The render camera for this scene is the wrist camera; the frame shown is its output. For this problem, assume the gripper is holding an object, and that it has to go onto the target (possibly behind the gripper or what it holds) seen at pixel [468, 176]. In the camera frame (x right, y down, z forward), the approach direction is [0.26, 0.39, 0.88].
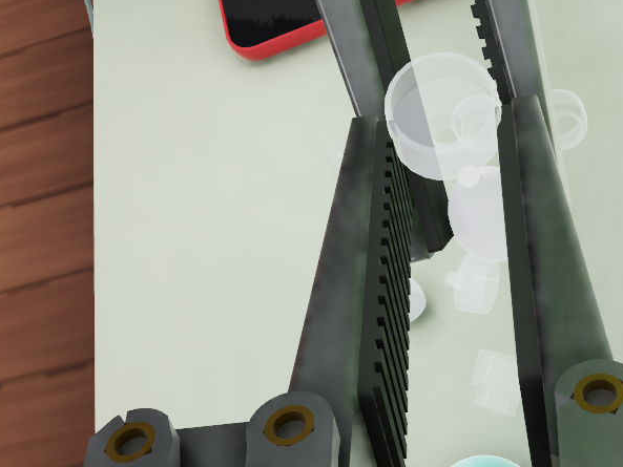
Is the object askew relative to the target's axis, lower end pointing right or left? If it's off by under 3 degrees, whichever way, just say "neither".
left
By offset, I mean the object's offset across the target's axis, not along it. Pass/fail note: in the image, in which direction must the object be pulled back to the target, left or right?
Left
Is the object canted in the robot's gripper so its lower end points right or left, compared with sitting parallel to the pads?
left
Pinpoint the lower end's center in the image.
(449, 141)
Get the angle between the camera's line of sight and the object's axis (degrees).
24 degrees
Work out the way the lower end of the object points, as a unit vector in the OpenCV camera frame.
[0.08, 0.39, 0.91]
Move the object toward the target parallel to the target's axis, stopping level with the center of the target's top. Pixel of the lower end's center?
(472, 176)
